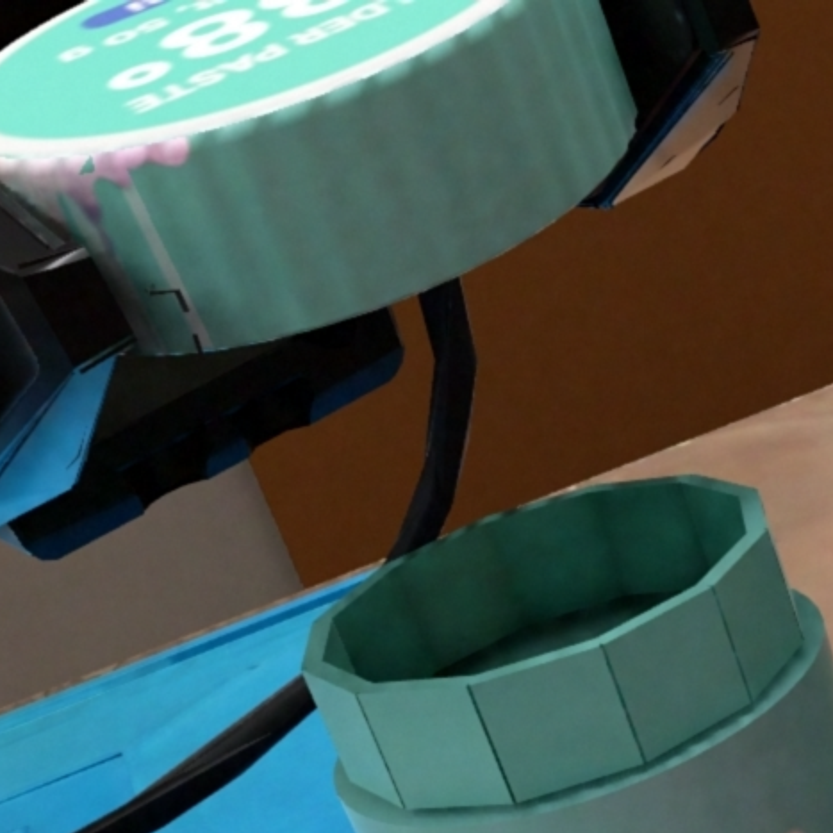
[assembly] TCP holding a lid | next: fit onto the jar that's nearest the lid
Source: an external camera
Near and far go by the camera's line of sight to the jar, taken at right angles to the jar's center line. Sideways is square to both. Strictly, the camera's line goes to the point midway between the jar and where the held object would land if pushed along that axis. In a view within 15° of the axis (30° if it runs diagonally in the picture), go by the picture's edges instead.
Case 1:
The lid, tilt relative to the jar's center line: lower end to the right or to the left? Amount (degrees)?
2° right
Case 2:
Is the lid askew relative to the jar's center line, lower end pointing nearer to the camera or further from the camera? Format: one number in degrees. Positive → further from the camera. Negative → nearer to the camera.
9
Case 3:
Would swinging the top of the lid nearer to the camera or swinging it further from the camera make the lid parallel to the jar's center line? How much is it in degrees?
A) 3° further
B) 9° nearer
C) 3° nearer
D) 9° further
D
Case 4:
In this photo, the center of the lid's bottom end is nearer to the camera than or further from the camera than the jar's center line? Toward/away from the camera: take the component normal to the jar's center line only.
nearer
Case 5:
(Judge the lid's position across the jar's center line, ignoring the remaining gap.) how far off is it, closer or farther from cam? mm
closer, 0.6 mm
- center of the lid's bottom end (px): [340, 203]
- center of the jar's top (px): [536, 575]
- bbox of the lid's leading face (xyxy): [33, 72, 638, 360]
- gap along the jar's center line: 27.1 mm
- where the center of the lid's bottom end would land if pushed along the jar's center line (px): [494, 594]
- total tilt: 9°
